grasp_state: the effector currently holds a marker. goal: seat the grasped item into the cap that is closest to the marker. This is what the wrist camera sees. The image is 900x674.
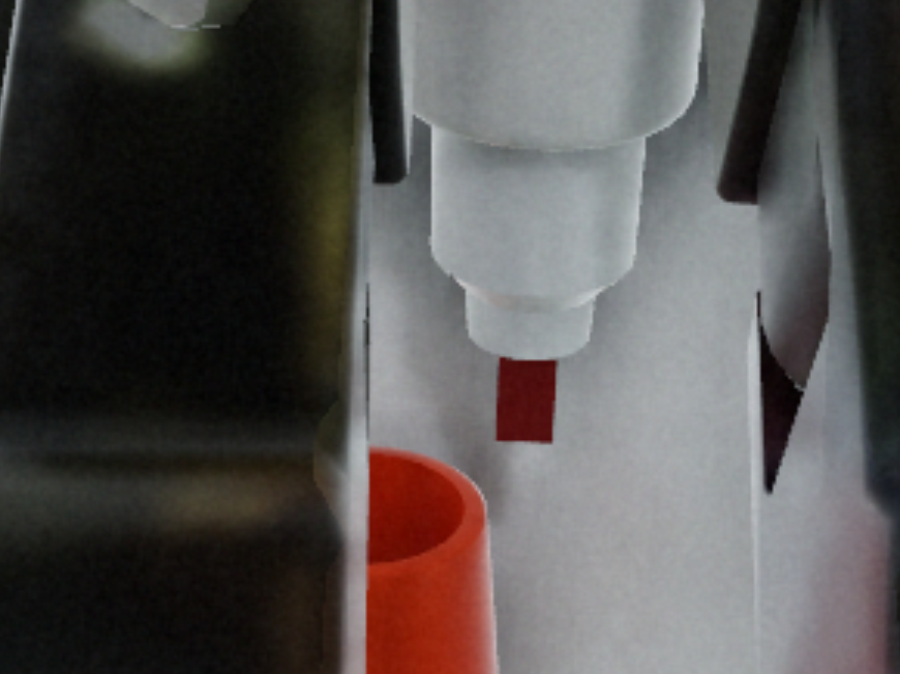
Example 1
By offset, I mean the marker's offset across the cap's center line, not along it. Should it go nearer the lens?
No
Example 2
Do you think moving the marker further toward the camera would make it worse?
Yes
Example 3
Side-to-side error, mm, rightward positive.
9 mm
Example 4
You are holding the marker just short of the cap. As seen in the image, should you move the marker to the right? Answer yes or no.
No
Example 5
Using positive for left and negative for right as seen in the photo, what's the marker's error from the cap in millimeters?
-9 mm
